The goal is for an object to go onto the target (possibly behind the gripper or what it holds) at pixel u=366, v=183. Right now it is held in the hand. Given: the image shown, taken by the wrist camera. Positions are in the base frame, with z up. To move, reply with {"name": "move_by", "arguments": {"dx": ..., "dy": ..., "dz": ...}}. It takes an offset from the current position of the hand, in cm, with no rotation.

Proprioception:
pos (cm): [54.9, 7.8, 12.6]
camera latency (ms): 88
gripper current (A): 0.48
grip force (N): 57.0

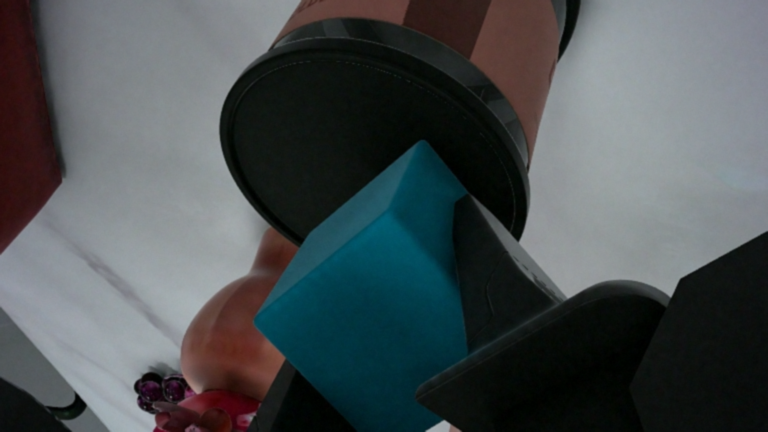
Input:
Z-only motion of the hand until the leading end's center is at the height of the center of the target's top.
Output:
{"name": "move_by", "arguments": {"dx": 0.0, "dy": 0.0, "dz": -1.8}}
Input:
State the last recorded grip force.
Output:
57.0 N
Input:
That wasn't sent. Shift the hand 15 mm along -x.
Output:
{"name": "move_by", "arguments": {"dx": -1.5, "dy": 0.0, "dz": 0.0}}
